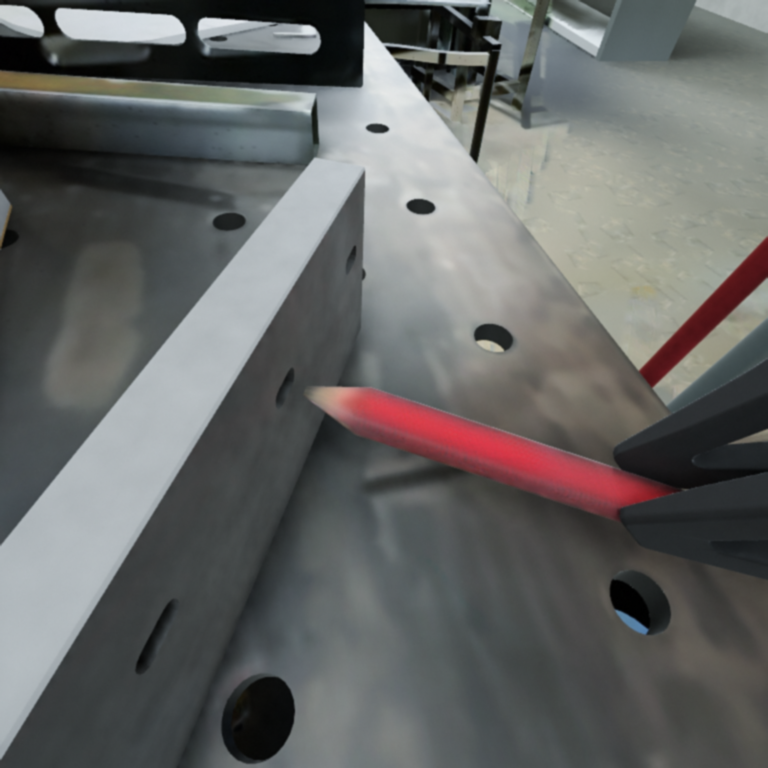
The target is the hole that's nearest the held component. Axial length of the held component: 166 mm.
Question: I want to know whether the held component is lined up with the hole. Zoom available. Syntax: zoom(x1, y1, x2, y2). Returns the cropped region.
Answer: zoom(200, 260, 450, 510)
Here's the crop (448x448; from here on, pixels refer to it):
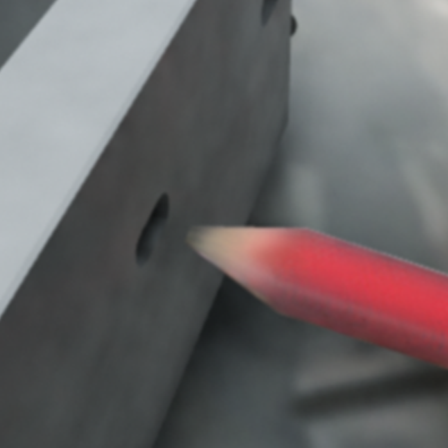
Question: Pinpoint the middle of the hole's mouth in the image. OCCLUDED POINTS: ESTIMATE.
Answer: (153, 229)
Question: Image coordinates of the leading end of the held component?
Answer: (188, 235)
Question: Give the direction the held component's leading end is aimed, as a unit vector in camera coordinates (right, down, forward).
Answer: [-0.95, -0.31, 0.02]
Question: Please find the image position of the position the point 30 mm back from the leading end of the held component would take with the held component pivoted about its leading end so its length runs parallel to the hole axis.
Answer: (403, 288)
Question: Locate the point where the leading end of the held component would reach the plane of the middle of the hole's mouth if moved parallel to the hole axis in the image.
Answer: (167, 229)
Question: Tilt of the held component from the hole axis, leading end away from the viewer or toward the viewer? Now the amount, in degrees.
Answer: toward, 5 deg
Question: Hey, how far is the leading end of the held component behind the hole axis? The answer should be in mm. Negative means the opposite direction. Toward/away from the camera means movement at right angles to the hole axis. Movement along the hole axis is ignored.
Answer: 5.9
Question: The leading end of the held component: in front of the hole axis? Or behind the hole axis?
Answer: behind
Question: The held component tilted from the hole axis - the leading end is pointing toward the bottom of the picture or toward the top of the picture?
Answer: up
